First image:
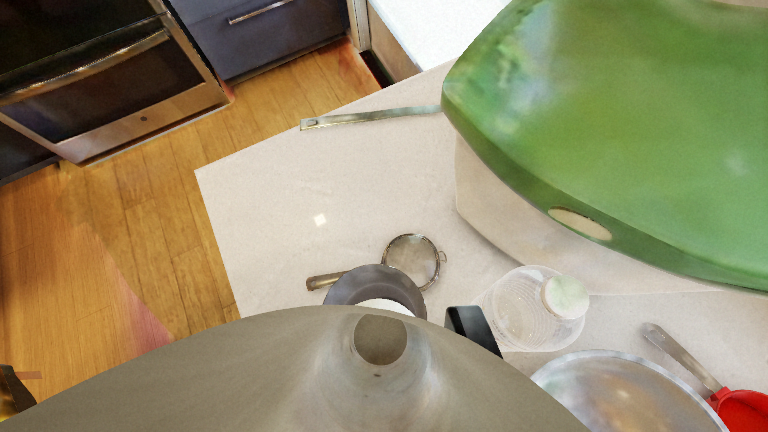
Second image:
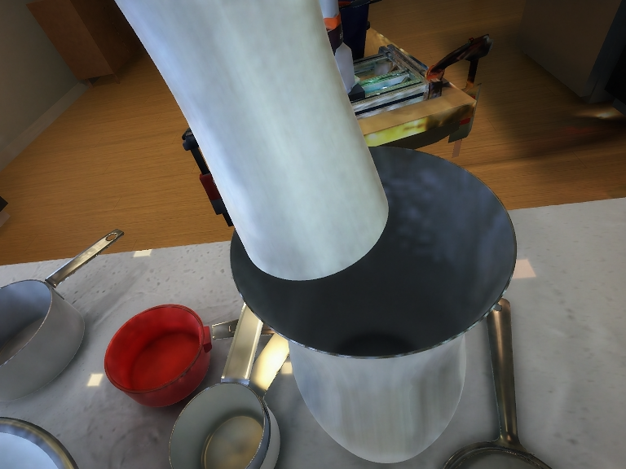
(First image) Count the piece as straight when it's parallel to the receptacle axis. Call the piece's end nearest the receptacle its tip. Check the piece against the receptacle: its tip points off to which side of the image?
Left

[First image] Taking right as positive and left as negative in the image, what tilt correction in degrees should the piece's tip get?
3.3°

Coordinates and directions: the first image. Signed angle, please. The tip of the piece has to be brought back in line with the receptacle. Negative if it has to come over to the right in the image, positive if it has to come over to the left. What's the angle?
-3.3°

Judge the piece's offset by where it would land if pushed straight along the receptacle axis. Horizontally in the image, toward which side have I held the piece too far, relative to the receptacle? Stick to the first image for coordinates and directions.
The right.

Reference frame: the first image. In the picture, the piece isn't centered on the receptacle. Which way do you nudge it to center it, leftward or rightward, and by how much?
Leftward, 6 mm

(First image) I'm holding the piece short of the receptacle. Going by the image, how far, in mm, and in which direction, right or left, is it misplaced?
6 mm, right

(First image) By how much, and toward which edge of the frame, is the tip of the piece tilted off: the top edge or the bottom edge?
5.8° toward the top edge

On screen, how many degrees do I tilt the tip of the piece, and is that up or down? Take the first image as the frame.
5.8°, down

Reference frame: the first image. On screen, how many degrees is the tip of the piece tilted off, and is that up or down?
5.8°, up

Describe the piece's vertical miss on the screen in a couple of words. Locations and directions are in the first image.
Too far down

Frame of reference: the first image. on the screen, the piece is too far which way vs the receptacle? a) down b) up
a
